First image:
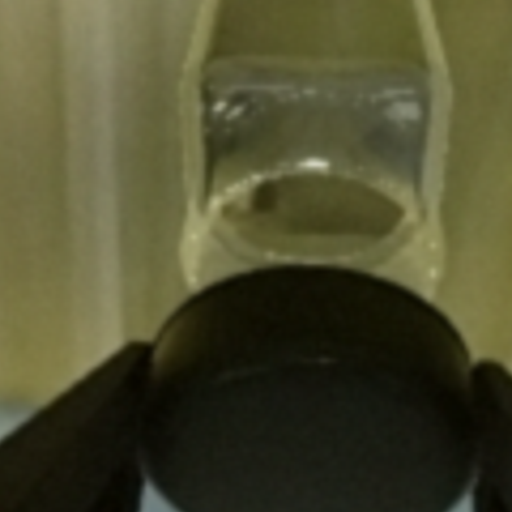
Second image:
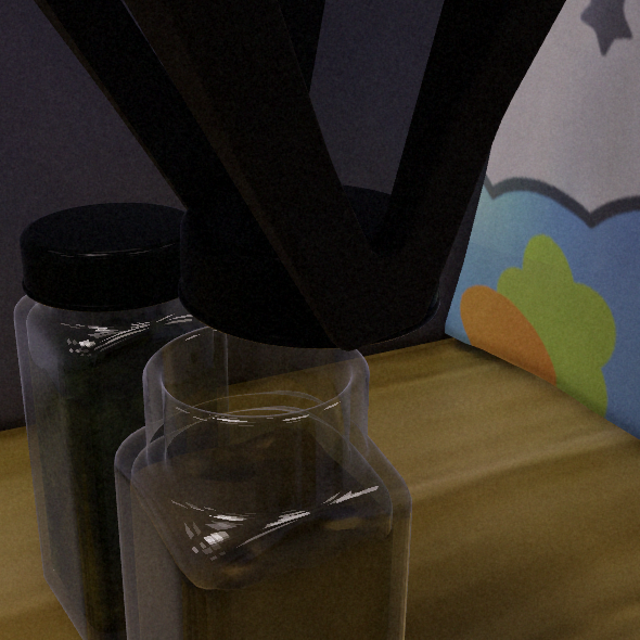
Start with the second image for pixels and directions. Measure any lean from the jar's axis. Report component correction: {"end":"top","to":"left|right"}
{"end":"top","to":"left"}

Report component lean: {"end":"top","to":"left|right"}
{"end":"top","to":"right"}

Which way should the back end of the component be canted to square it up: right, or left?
It should be canted left.

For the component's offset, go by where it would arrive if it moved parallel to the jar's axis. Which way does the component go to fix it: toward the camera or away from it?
Toward the camera, 4.6 mm.

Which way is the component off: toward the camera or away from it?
Away from the camera, 4.6 mm.

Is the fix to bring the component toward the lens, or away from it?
Toward the lens, 4.6 mm.

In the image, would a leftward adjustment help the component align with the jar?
Yes

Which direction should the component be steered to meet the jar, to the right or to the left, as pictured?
It should be steered to the left.
